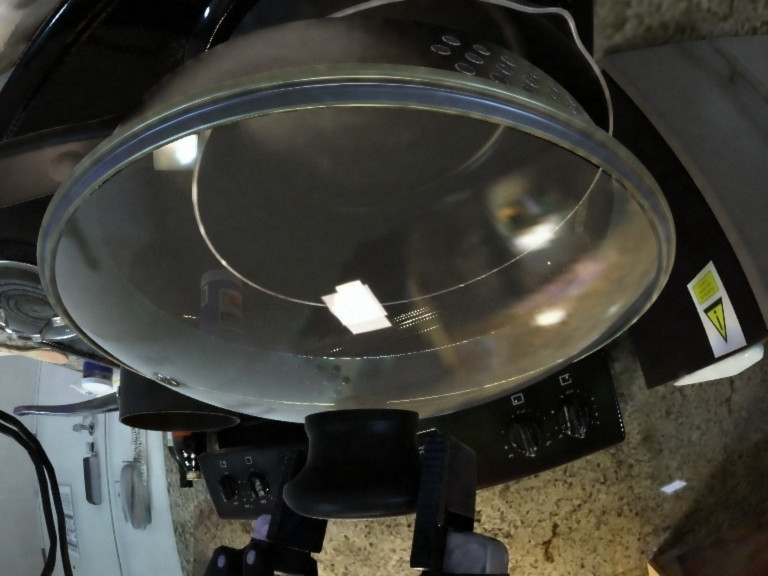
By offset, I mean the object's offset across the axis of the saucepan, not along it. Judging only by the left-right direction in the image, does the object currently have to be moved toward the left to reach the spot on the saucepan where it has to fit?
No

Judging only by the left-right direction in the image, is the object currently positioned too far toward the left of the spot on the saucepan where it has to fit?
Yes

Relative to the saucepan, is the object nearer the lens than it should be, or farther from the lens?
Nearer

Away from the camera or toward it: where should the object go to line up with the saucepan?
Away from it

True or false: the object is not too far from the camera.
True

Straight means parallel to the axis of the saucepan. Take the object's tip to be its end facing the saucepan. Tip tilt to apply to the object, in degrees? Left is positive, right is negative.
+9°

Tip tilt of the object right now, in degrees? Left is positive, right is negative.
-9°

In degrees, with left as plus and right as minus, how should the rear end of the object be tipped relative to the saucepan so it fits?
-9°

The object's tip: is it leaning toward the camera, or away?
away

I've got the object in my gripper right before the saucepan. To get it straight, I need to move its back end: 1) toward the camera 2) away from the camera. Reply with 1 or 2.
2

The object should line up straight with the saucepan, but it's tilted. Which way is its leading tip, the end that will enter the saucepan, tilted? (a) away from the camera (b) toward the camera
a
